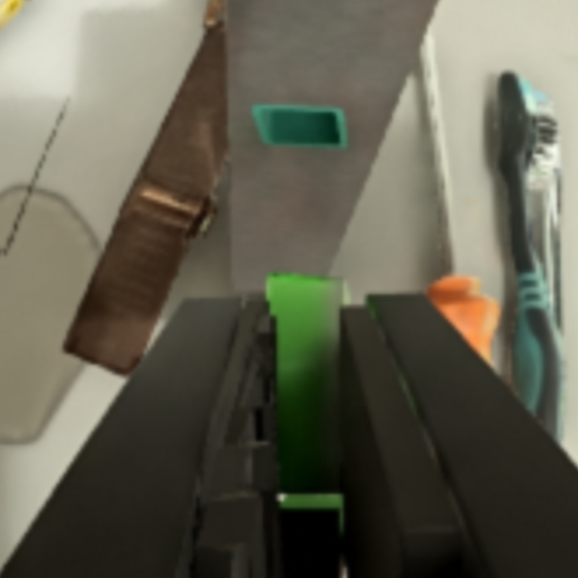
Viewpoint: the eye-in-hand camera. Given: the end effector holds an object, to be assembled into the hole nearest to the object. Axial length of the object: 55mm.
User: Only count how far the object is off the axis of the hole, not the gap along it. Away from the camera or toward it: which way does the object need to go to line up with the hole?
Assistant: away

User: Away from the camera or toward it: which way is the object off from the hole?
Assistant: toward

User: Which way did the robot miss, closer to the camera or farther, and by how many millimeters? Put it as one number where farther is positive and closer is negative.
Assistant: -6.9 mm

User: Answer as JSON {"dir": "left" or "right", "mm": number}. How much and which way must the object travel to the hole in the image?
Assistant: {"dir": "left", "mm": 0.8}

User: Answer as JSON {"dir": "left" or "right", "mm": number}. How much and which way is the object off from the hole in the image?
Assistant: {"dir": "right", "mm": 0.8}

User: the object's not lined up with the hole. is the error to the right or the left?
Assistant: to the right
